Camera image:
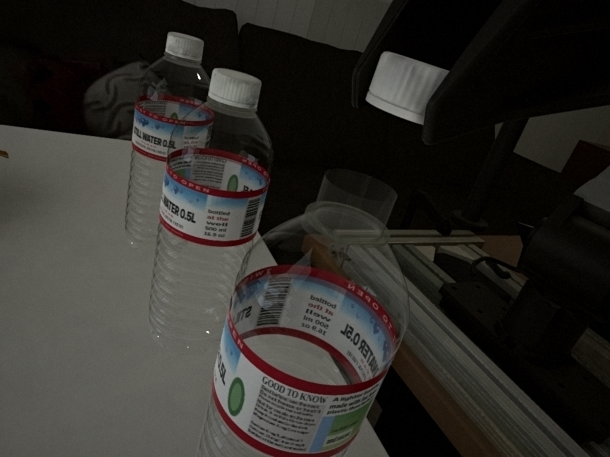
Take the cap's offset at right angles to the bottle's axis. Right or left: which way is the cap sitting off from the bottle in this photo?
right

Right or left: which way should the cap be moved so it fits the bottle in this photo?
left

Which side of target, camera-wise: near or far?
Far.

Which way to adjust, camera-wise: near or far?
Near.
